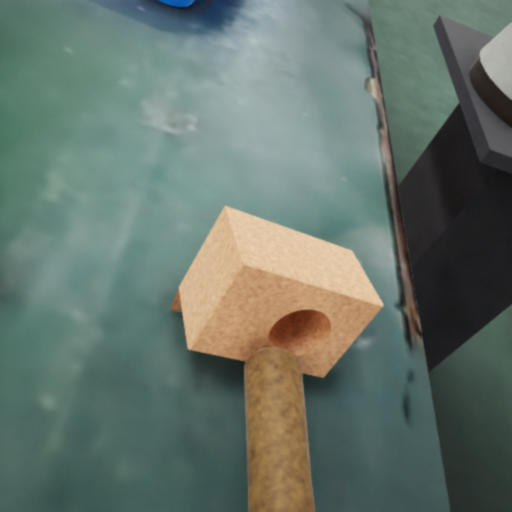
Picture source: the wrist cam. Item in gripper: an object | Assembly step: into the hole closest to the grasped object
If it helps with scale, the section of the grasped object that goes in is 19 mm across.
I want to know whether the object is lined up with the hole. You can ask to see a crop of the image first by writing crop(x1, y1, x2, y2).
crop(130, 250, 390, 510)
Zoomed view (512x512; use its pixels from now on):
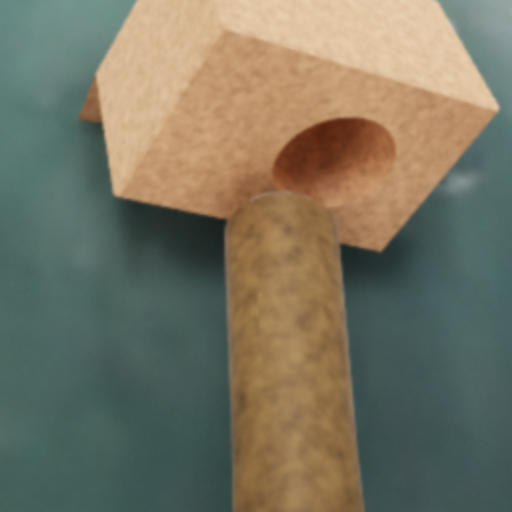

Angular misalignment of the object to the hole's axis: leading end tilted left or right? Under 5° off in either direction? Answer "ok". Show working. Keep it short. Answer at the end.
Leading end at (280, 218)
30 mm back along its center line: (290, 375)
If it were straight, that would be at (327, 373)
The difference has a component of 34.9 px left
At about 6.79 px/mm, that's 34.9 / 6.79 = 5.1 mm
Its back end leans asin(5.1 / 30) = 10° that way, so its leading end points right
Answer: right

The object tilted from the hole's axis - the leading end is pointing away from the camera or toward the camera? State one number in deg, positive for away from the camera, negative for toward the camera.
3

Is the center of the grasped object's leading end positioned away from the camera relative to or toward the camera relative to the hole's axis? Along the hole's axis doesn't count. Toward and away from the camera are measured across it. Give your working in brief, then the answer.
Leading end at (280, 218), hole at (334, 164)
Gap along the axis ≈ 3.5 mm
Pushed straight in, it lands at (275, 203)
Its miss has a component of 17.8 px away from the camera
Scale that way ≈ 3.84 px/mm
Offset = 17.8 / 3.84 = 4.6 mm
Answer: away

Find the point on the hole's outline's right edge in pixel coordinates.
(395, 143)

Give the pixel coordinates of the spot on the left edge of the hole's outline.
(273, 185)

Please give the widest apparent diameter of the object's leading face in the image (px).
97

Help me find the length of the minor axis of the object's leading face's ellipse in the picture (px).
65

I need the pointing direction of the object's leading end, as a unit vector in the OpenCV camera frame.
[-0.03, -0.61, 0.79]
